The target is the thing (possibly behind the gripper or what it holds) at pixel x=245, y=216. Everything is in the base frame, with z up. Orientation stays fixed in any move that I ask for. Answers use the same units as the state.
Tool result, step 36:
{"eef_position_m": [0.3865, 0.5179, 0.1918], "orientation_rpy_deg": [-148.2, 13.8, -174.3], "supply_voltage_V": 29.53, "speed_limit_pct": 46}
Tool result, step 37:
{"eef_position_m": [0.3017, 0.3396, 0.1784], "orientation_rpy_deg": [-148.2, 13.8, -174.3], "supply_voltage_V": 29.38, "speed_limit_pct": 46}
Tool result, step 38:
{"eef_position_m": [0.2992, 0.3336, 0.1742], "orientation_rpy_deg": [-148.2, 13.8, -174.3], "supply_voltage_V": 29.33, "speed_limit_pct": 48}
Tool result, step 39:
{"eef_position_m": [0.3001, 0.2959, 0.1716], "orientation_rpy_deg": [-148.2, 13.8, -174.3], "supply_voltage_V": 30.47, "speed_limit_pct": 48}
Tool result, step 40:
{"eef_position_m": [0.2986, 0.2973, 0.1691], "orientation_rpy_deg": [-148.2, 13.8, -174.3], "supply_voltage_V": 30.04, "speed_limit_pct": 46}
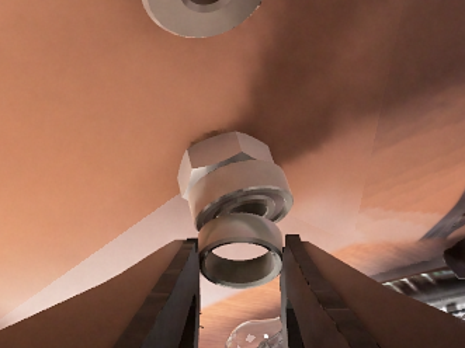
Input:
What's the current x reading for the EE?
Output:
0.2986 m
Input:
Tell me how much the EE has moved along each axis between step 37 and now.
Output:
[-0.0031, -0.0423, -0.0093]
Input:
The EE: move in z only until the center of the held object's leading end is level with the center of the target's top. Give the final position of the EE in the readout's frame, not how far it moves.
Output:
[0.2986, 0.2973, 0.1649]
